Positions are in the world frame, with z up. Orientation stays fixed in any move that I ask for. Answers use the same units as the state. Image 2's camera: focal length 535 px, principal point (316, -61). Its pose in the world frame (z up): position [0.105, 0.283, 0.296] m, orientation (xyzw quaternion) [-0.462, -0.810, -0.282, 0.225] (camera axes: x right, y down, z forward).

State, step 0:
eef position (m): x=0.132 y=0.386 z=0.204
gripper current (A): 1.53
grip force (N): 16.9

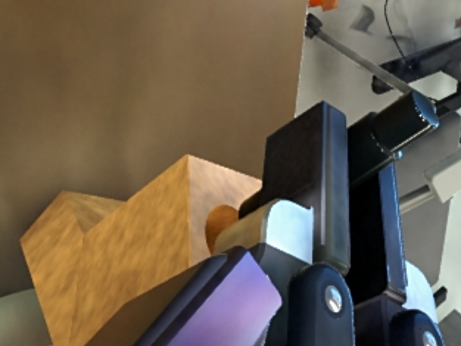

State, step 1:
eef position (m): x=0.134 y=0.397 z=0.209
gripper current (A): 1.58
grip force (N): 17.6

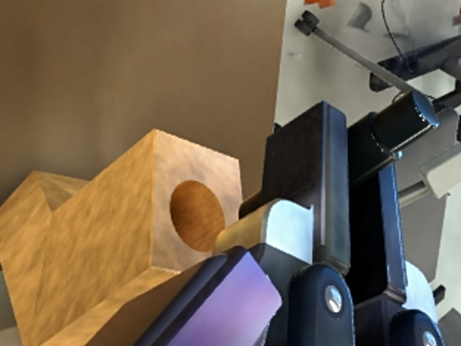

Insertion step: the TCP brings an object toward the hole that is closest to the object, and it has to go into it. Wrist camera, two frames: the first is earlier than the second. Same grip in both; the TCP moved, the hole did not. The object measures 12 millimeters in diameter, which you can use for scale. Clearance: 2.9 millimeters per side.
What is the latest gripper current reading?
1.58 A
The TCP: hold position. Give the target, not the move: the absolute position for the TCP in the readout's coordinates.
x=0.134 y=0.397 z=0.209
